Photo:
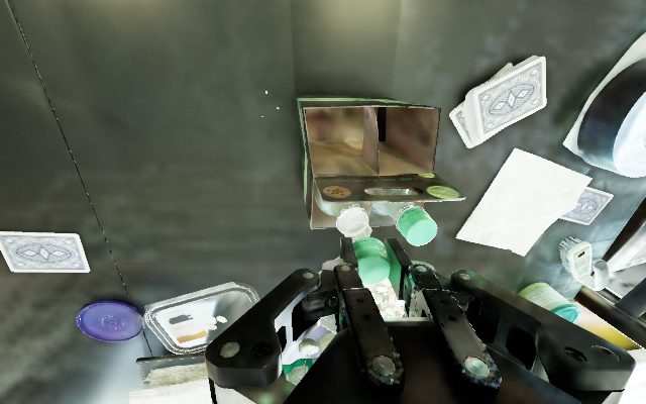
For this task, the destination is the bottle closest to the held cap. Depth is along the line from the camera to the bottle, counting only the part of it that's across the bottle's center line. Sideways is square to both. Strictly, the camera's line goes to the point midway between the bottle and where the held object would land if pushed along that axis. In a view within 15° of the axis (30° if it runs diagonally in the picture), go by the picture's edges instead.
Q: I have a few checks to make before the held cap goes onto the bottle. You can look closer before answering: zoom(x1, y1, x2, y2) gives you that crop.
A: zoom(310, 180, 420, 290)
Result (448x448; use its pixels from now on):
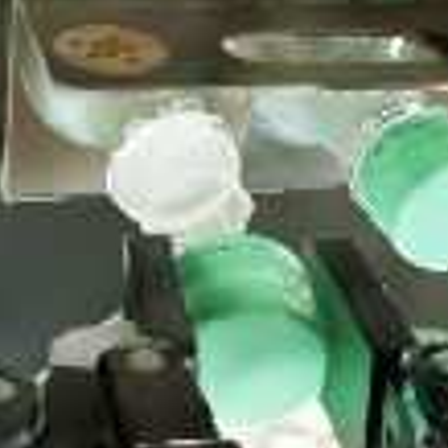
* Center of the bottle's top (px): (197, 217)
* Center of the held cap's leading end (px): (232, 293)
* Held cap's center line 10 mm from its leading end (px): (241, 334)
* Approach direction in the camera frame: [-0.16, -0.46, 0.87]
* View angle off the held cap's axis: 41°
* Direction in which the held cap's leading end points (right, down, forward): [0.01, -0.49, 0.87]
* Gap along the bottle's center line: 19.9 mm
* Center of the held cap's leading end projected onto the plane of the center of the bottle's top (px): (199, 225)
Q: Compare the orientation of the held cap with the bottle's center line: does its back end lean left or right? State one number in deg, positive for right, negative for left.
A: -9
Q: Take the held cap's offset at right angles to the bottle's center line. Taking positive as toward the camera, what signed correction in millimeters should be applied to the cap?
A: +1.9 mm
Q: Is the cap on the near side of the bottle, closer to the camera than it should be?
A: No
